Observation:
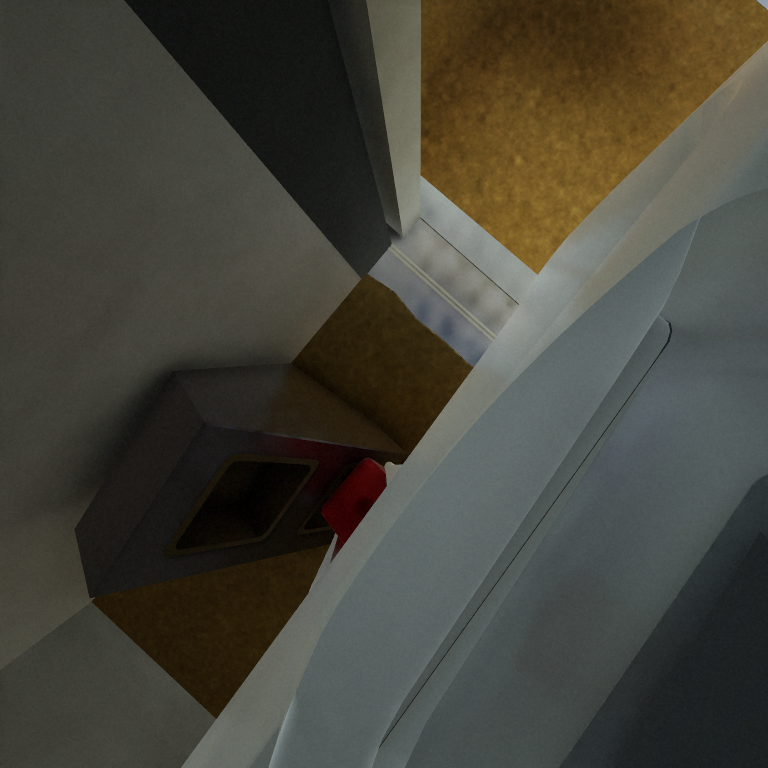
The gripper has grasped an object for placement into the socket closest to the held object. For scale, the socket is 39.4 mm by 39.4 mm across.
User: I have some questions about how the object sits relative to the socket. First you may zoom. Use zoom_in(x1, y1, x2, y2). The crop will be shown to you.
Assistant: zoom_in(270, 380, 450, 560)
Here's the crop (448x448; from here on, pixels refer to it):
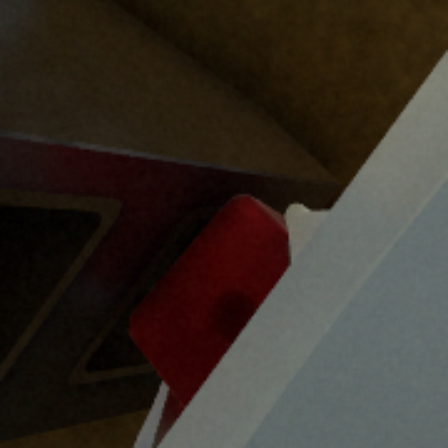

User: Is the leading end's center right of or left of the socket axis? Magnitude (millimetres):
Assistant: Right, 6.4 mm

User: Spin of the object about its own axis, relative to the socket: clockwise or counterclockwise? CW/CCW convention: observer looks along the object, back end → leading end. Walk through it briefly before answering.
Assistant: Across its leading end, its midline runs from [162, 334] to [271, 207]
Matched to the socket, that would run from [173, 335] to [262, 204]
So it's rolled about 13° clockwise
Answer: Clockwise

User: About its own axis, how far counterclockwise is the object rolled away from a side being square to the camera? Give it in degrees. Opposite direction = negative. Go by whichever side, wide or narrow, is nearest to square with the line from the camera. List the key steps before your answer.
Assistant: Across its leading end, its midline runs from [162, 334] to [271, 207]
Square to the camera, that would run from [154, 330] to [277, 213]
So it's rolled about 12° counterclockwise
Answer: +12

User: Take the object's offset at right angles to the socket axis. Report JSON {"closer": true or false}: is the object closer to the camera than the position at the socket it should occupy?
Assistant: {"closer": true}

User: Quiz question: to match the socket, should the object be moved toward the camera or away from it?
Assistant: Away from it

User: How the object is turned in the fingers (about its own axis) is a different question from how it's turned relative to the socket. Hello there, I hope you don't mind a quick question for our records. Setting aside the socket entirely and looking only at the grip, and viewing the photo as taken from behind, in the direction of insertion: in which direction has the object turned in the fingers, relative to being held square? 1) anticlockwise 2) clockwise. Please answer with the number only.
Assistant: 2

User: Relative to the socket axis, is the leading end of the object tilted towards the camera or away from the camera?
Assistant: Away

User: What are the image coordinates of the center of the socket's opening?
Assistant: [194, 293]

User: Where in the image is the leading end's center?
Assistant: [217, 270]

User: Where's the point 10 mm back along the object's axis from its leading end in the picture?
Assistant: [248, 305]

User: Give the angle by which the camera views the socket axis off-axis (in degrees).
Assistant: 66°

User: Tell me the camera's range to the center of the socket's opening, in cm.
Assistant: 19.6 cm

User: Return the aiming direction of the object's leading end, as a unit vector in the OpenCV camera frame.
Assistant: [-0.64, -0.50, 0.59]

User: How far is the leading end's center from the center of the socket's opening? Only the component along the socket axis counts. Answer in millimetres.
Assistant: 5.0 mm

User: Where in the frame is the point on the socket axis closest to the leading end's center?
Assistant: [208, 310]

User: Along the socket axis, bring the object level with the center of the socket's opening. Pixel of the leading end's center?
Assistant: [202, 253]

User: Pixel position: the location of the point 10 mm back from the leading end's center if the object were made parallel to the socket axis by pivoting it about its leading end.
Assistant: [248, 306]

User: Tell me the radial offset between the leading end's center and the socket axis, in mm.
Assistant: 13.4 mm
